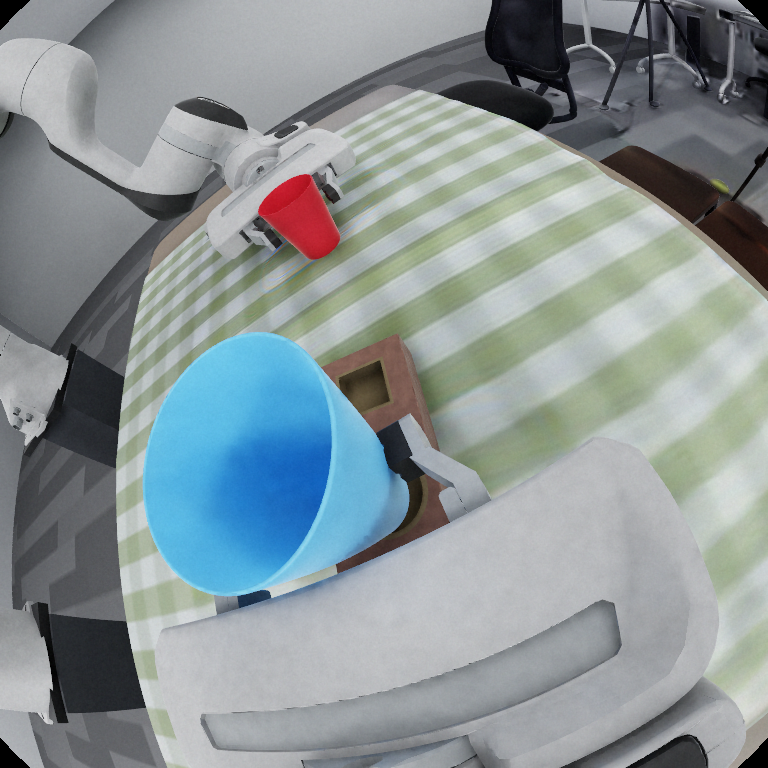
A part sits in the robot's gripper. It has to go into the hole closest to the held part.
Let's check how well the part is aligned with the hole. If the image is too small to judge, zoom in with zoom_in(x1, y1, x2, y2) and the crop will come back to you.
zoom_in(140, 250, 550, 660)
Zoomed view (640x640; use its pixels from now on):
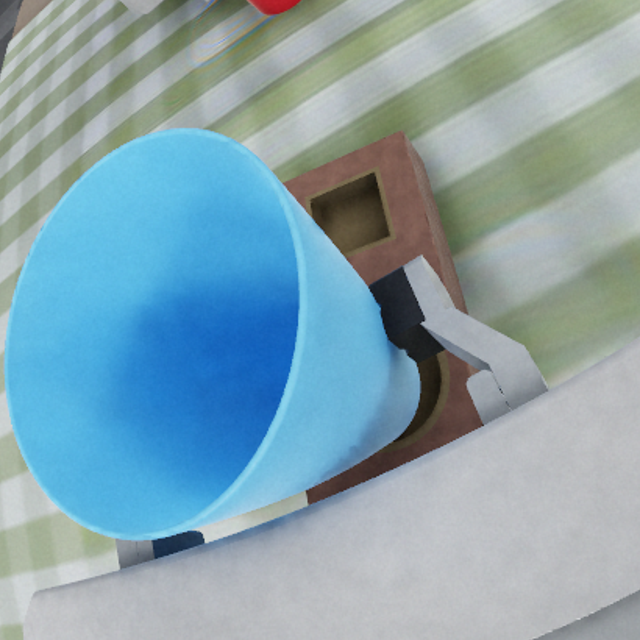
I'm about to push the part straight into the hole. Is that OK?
Not yet. Tilt the part's tail end 3 degrees up in the image and 4 degrees away from the camera, pivoting on its leading end. Shift the part 5.0 mm up in the image and 3.3 mm away from the camera. Then slide it straight in.
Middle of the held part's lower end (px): [361, 389]
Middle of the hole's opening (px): [380, 382]
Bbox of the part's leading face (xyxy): [306, 328, 421, 451]
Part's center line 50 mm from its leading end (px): [287, 371]
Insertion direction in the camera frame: [0.39, 0.43, 0.81]
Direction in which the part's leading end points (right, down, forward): [0.35, 0.38, 0.86]
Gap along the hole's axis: 19.3 mm
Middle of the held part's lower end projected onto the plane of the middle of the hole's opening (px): [383, 397]
